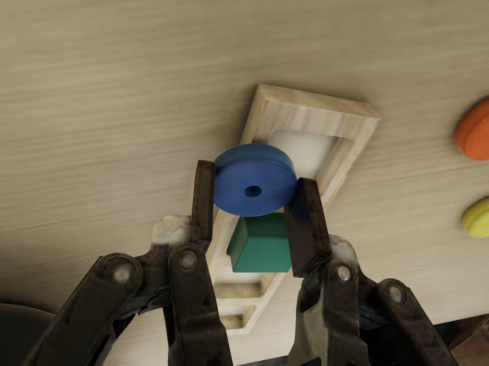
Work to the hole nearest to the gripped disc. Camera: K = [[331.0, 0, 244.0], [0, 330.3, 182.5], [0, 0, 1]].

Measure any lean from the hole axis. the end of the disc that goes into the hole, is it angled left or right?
right
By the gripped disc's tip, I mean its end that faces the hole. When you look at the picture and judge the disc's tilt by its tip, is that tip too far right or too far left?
The tip is too far right.
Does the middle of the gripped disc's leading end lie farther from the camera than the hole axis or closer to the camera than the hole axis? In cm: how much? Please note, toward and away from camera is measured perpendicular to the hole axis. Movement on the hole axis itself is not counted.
closer, 1.1 cm
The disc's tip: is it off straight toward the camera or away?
Toward, by 2°.
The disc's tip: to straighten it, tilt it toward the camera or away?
Away, by 2°.
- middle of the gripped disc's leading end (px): (251, 173)
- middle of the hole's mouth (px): (299, 168)
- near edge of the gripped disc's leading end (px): (237, 143)
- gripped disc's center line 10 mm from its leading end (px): (252, 191)
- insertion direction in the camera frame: [-0.17, -0.69, 0.71]
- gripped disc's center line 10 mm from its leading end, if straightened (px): (255, 189)
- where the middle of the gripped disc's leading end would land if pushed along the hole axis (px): (249, 168)
